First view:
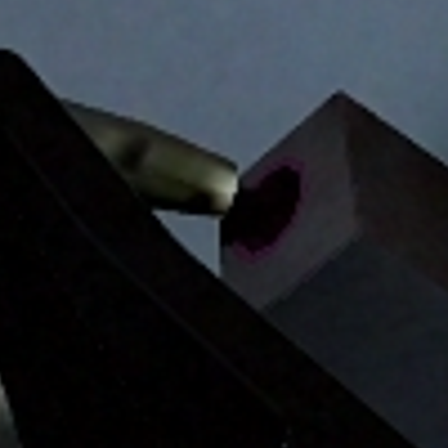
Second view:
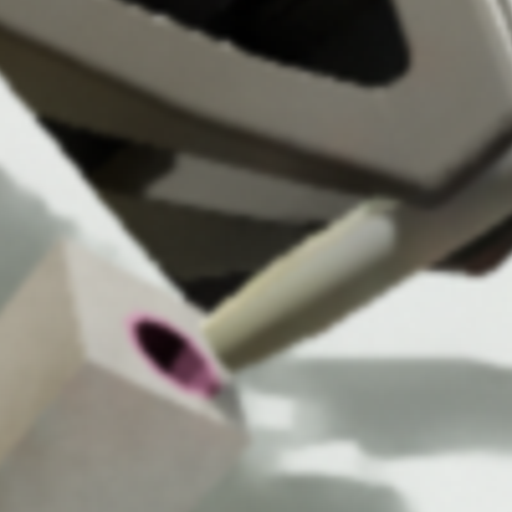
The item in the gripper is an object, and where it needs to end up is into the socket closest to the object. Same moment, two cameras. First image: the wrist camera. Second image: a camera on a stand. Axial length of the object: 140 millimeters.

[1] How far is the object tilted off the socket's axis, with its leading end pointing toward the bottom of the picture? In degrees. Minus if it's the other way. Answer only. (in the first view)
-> -17
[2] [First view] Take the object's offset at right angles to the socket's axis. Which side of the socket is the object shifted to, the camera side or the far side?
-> The far side, 3.0 mm.
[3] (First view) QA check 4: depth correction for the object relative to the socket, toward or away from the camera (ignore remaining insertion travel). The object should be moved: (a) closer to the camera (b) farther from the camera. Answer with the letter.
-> a
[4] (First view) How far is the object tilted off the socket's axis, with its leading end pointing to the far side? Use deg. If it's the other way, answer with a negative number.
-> -11
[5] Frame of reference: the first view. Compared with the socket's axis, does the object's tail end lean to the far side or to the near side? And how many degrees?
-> 11° to the far side
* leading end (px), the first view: (227, 189)
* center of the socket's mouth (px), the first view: (269, 208)
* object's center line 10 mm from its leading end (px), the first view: (145, 165)
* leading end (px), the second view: (217, 348)
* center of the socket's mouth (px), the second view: (173, 354)
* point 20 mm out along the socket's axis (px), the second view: (289, 219)
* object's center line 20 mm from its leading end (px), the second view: (377, 247)
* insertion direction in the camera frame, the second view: [-0.64, 0.76, 0.12]
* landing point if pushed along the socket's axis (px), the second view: (194, 374)
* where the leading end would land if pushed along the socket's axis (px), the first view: (254, 207)
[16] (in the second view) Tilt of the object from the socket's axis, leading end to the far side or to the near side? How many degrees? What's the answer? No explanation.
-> 11° to the near side
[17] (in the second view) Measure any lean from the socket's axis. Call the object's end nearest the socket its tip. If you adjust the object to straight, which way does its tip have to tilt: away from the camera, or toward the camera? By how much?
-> Away from the camera, 11 degrees
